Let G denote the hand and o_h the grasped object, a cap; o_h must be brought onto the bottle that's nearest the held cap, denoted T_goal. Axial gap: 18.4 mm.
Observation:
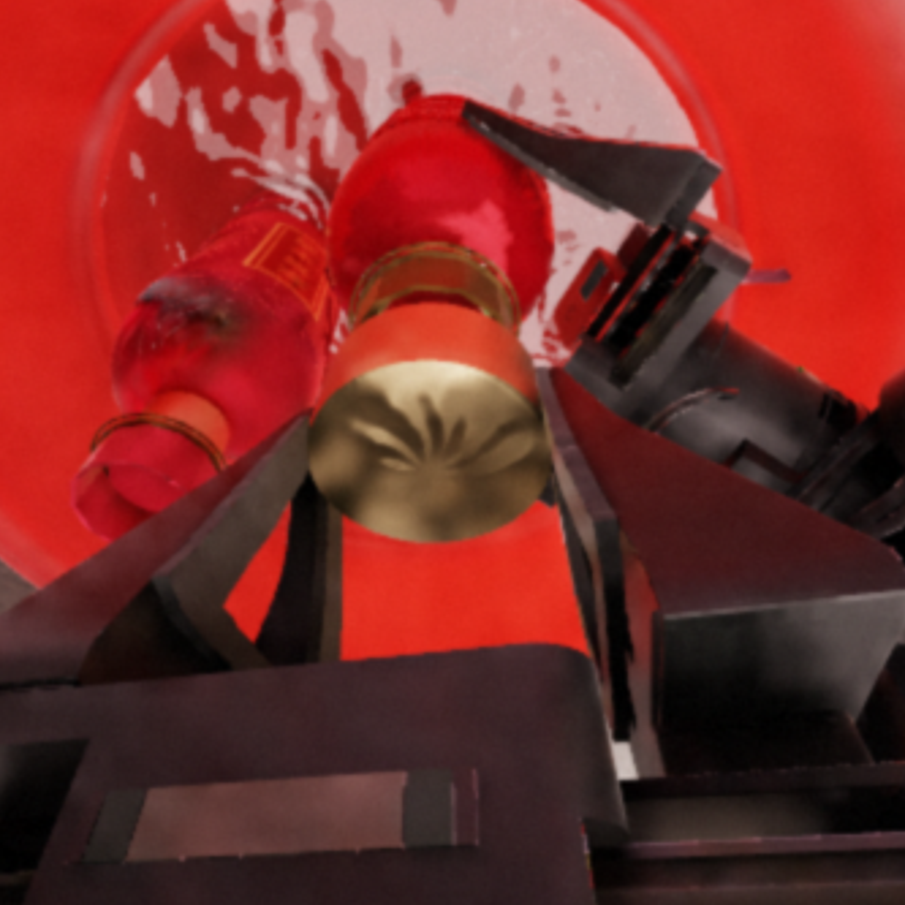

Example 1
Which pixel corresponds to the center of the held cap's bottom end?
(432,396)

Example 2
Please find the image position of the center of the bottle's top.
(431,362)

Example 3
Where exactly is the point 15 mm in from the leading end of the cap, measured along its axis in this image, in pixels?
(430,440)

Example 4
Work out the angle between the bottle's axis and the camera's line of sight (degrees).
31

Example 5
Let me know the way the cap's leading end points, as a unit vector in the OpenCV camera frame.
[0.03, -0.61, 0.79]

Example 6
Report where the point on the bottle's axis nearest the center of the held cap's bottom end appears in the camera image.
(429,403)

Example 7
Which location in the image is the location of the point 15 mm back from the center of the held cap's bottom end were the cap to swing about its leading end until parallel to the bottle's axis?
(430,437)

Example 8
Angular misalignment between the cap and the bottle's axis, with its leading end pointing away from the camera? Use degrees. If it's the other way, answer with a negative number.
-3

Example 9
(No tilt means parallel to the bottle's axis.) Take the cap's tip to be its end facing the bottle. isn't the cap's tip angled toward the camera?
yes

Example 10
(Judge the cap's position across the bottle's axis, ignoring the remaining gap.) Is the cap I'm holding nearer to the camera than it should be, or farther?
It's nearer than it should be.
